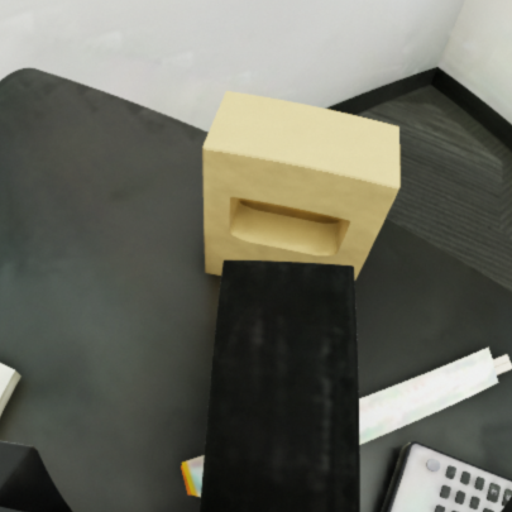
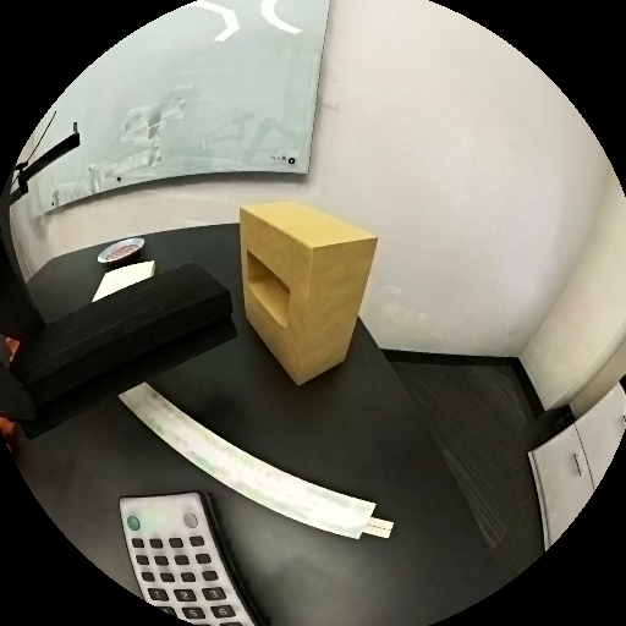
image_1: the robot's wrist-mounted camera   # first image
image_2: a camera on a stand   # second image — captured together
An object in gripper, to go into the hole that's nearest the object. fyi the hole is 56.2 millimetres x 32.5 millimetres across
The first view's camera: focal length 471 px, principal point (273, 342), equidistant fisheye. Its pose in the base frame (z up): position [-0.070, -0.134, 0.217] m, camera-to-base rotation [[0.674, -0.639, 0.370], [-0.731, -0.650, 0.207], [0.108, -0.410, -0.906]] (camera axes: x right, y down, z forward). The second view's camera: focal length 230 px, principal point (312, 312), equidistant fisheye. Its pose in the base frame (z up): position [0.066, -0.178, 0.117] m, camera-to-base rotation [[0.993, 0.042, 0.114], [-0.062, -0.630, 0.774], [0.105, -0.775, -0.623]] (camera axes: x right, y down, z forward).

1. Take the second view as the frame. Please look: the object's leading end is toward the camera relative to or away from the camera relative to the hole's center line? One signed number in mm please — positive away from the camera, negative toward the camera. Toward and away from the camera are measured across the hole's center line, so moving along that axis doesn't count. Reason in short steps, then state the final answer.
The second view: leading end at (214, 296), hole at (265, 287)
The first view: leading end at (288, 280), hole at (286, 229)
Let g be the gap along the axis, d the offset away from the second view's camera, and s the offset downward in the second view
s ≈ -3.5 mm
In the second view it looks 28.1 mm out along the axis: 0.93 g + 0.37 d = 28.1
In the first view it looks 5.0 mm across the axis (right is positive): -0.82 d + 0.57 s = 5.0
Solving: g = 33.6 mm, d = -8.5 mm
Answer: -8.5

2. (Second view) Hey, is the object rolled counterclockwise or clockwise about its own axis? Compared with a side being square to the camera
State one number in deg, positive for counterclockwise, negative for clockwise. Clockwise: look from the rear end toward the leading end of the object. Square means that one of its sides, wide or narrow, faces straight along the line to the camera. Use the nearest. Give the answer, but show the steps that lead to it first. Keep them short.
Across its leading end, its midline runs from (209, 271) to (219, 319)
Square to the camera, that would run from (206, 271) to (224, 322)
So it's rolled about 28° clockwise
Answer: -28

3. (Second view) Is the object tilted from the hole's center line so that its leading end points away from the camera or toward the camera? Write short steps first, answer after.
If it were straight, the object would be seen about 81° from end-on
It's seen about 75° from end-on
Its rear end leans 81 - 75 = 6° toward the camera, so its leading end points away from the camera
Answer: Away

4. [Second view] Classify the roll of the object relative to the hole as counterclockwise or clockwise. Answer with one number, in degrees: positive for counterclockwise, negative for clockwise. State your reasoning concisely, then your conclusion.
Across its leading end, its midline runs from (209, 271) to (219, 319)
Matched to the hole, that would run from (211, 272) to (218, 317)
So it's rolled about 7° counterclockwise
Answer: 7
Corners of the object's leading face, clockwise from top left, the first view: (223, 258), (354, 263), (345, 300), (229, 295)
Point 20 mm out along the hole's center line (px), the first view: (279, 262)
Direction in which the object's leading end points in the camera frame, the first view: [0.05, -0.90, 0.43]
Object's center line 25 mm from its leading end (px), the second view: (172, 313)
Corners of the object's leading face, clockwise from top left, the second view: (195, 259), (231, 289), (241, 342), (204, 301)
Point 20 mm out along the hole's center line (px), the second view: (235, 296)
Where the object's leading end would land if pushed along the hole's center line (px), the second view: (268, 280)
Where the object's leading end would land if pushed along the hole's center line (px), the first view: (298, 221)

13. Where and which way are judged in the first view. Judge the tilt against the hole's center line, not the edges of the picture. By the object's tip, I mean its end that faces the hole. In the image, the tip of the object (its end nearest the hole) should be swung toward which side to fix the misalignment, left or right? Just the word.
right

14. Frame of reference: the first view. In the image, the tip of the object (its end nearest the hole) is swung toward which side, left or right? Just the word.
left
